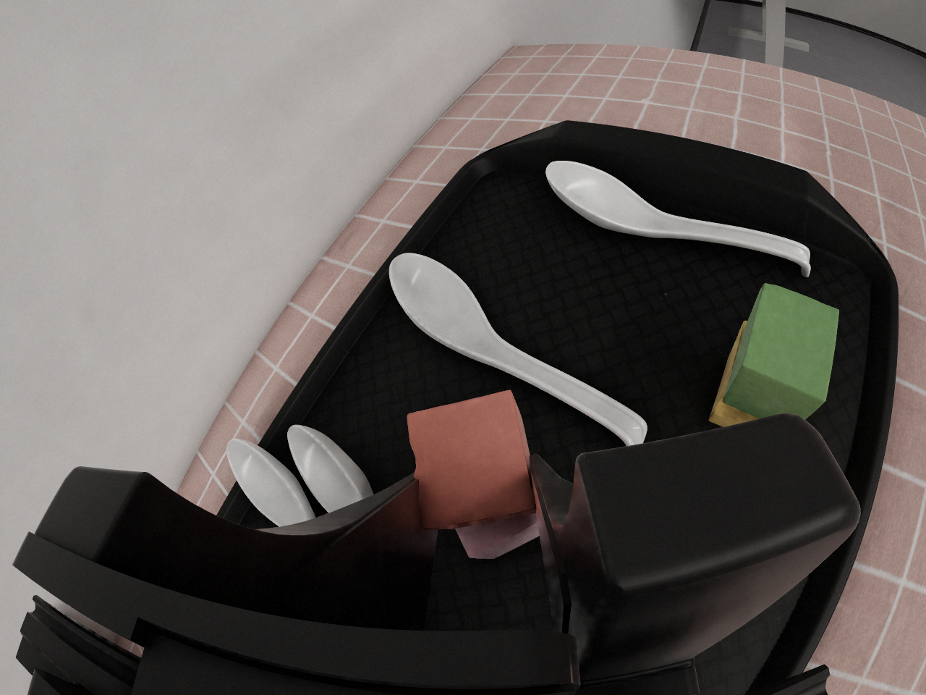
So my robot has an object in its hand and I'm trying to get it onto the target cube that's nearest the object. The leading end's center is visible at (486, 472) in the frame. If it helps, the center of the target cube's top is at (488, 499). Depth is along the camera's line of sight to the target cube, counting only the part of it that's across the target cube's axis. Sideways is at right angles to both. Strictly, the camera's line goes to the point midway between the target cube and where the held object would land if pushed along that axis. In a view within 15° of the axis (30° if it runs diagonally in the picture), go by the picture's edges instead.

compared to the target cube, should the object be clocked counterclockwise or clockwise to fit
counterclockwise
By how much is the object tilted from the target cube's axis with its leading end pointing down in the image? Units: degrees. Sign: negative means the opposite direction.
-1
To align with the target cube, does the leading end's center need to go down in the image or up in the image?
Down
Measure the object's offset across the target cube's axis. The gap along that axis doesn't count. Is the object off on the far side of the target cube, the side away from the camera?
Yes
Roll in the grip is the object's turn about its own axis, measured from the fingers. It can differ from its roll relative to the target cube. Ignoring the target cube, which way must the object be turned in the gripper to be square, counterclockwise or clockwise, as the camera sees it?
It must be turned clockwise in the gripper.
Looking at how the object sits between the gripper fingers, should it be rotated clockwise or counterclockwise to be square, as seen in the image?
Clockwise
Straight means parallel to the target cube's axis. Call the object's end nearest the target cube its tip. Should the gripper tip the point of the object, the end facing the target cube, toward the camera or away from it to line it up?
Toward the camera
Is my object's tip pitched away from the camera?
Yes.
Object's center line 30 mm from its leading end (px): (467, 460)
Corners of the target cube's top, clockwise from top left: (432, 482), (508, 439), (550, 516), (467, 559)
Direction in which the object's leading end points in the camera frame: [0.24, 0.41, 0.88]
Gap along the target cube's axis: 6.7 mm
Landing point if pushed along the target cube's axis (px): (491, 476)
